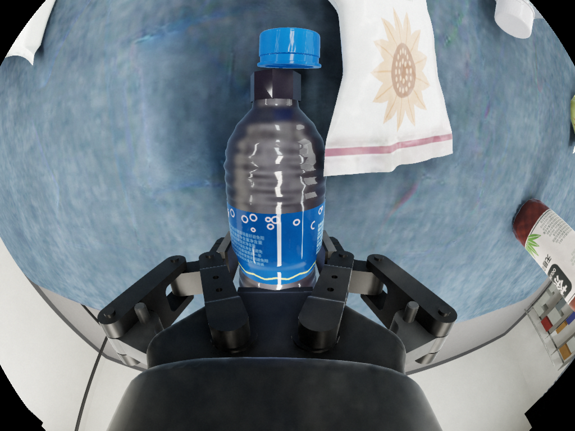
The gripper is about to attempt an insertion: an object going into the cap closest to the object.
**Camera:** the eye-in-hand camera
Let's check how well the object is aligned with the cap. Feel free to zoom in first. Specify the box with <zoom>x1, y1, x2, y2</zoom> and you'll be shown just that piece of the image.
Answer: <zoom>170, 30, 380, 240</zoom>
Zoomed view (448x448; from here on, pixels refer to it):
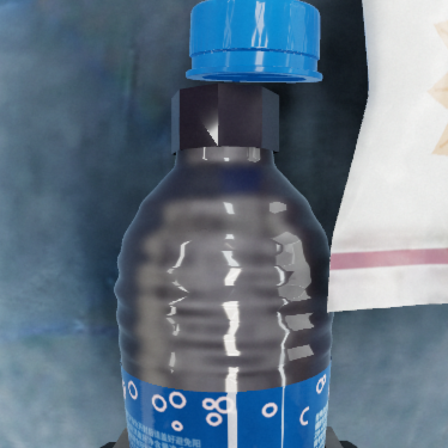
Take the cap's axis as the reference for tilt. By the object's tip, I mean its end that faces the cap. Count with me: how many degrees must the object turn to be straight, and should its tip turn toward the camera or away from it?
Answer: 11 degrees, toward the camera.
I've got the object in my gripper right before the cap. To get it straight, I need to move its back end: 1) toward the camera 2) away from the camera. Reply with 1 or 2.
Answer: 2
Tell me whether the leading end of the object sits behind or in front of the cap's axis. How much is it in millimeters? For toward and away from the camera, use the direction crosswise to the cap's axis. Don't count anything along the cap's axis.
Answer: Unclear from this view: somewhere between 8 mm in front and 7 mm behind. A closer look or another angle would help.
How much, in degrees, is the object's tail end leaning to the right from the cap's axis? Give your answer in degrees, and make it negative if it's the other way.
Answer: 1
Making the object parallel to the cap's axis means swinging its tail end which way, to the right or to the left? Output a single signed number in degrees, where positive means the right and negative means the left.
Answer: -1
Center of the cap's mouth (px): (254, 77)
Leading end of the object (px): (224, 95)
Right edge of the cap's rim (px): (306, 79)
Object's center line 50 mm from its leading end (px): (225, 290)
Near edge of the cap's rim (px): (255, 73)
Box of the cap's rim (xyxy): [202, 73, 306, 81]
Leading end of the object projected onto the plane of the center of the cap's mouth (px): (224, 77)
